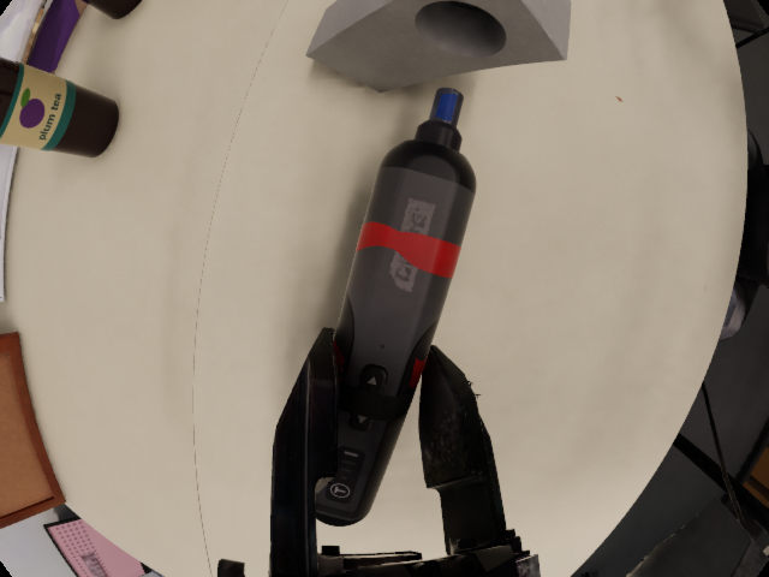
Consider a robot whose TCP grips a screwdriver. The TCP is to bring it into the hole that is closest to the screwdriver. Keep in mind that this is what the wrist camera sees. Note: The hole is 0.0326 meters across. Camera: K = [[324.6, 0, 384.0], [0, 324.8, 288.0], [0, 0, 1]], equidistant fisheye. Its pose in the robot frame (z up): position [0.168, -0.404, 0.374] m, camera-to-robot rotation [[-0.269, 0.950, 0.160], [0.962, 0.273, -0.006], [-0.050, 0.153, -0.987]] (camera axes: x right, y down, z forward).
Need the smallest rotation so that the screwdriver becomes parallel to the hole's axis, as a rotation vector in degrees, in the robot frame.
[0, 0, 0]
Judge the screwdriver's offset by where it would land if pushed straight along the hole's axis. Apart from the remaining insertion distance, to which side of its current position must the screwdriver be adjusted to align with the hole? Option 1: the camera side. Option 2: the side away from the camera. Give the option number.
1
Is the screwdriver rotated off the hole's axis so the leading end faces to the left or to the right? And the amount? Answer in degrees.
0 degrees
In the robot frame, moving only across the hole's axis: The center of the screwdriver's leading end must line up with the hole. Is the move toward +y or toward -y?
-y
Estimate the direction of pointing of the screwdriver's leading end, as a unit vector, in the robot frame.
[-1.00, -0.01, -0.01]
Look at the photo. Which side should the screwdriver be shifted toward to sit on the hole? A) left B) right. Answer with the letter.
A
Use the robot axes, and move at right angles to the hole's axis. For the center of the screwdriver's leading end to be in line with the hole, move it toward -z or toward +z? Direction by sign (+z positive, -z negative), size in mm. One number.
12.5
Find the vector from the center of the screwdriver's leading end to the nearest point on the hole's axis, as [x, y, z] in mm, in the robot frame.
[0.0, -2.6, 12.5]
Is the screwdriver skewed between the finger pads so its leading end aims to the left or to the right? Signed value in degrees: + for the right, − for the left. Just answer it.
0
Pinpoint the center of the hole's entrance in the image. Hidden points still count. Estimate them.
(460, 31)
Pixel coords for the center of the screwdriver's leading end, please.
(450, 94)
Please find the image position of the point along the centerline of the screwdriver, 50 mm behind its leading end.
(415, 222)
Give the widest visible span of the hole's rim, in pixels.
94 px
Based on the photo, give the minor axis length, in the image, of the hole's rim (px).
52 px
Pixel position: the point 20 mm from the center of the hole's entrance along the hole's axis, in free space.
(448, 74)
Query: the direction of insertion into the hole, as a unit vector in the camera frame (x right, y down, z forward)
[0.27, -0.95, -0.16]
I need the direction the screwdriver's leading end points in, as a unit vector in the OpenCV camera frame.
[0.26, -0.95, -0.15]
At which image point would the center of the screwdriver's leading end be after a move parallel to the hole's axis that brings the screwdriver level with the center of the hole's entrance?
(461, 51)
